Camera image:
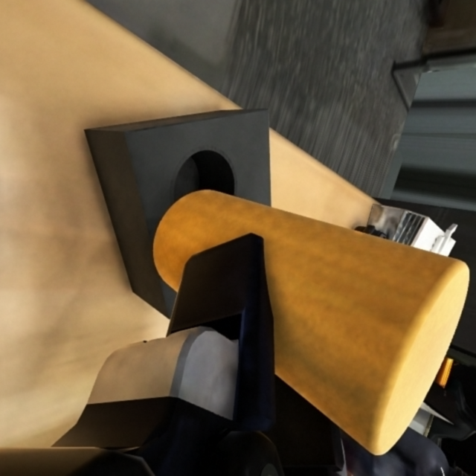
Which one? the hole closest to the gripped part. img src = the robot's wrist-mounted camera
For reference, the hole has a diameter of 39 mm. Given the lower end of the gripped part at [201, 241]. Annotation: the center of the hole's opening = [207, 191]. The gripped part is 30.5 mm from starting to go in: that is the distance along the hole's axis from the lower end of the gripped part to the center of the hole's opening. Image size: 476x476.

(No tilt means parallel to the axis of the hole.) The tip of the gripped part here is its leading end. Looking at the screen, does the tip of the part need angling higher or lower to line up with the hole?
Lower
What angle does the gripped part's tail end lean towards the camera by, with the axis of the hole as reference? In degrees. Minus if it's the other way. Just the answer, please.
+5.8
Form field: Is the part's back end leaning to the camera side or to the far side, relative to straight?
The back end leans 5.8° to the camera side.
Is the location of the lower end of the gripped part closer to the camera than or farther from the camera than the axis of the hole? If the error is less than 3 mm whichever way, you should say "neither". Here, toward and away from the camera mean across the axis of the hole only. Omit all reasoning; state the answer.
Closer
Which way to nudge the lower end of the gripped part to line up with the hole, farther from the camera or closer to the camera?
Farther
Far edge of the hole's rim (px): [232, 201]
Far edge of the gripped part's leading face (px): [237, 249]
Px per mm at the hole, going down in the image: 2.1
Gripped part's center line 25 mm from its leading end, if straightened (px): [253, 262]
